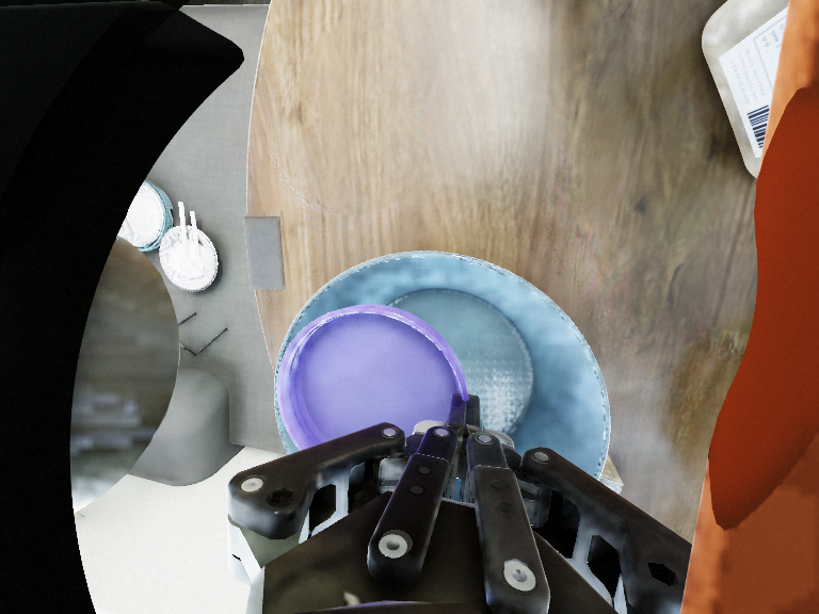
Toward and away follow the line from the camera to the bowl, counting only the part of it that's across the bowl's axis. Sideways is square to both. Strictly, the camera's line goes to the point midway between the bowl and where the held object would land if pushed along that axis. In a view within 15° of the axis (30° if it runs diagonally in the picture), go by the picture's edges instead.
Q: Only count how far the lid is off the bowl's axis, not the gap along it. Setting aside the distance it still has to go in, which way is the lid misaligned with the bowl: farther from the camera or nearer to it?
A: Nearer

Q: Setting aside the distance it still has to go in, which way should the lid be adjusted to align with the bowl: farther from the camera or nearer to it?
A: Farther

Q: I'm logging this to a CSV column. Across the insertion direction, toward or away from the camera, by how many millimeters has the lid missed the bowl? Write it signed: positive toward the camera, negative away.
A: 4.9

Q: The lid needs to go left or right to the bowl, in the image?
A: Right

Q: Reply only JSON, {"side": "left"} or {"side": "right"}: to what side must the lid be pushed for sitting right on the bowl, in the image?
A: {"side": "right"}

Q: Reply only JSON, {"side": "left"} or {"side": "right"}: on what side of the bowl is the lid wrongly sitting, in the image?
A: {"side": "left"}
